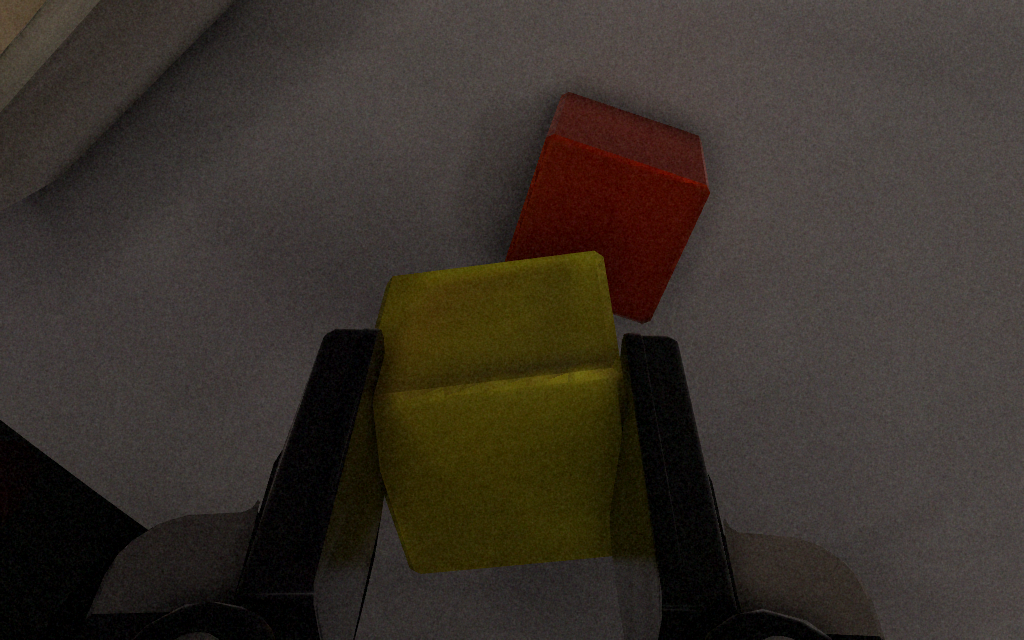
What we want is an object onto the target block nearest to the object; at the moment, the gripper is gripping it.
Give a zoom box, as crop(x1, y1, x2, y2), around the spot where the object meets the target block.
crop(220, 40, 820, 640)
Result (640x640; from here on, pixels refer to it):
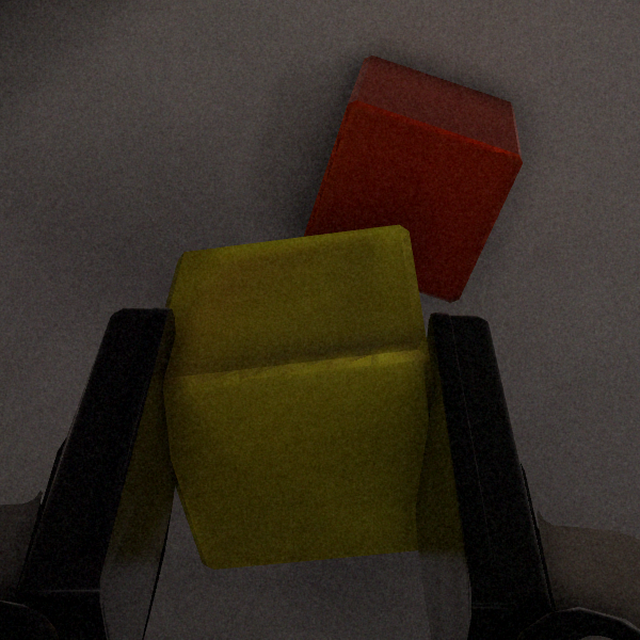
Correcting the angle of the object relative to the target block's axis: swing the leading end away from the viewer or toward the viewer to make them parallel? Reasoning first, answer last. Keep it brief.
If it were straight, the object would be seen about 33° from end-on
It's seen about 36° from end-on
Its rear end leans 36 - 33 = 3° away from the viewer, so its leading end points toward the viewer
So: away
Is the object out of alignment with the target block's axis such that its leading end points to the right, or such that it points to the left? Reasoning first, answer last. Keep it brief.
Leading end at (309, 329)
20 mm back along its center line: (307, 426)
If it were straight, that would be at (284, 418)
The difference has a component of 24.2 px to the right
At about 8.42 px/mm, that's 24.2 / 8.42 = 2.9 mm
Its rear end leans asin(2.9 / 20) = 8° that way, so its leading end points to the left
So: left
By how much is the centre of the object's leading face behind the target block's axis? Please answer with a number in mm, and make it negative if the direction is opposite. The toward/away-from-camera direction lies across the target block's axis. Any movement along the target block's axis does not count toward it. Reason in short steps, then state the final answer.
Leading end at (309, 329), target block at (406, 208)
Gap along the axis ≈ 32.1 mm
Pushed straight on, it lands at (337, 228)
Its miss has a component of 33.0 px away from the viewer
Scale that way ≈ 5.43 px/mm
Offset = 33.0 / 5.43 = 6.1 mm
So: 6.1
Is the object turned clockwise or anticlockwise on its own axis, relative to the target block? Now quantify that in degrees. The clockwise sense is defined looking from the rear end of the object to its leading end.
anticlockwise, 25°
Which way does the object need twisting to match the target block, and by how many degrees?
Clockwise, 25°
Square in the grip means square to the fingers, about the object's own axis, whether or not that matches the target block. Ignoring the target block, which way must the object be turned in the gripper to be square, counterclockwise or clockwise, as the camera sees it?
It must be turned clockwise in the gripper.
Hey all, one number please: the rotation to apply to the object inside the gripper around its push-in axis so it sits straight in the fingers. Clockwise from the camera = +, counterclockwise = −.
11°
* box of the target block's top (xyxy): [297, 97, 527, 308]
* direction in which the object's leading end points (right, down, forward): [0.01, -0.55, 0.83]
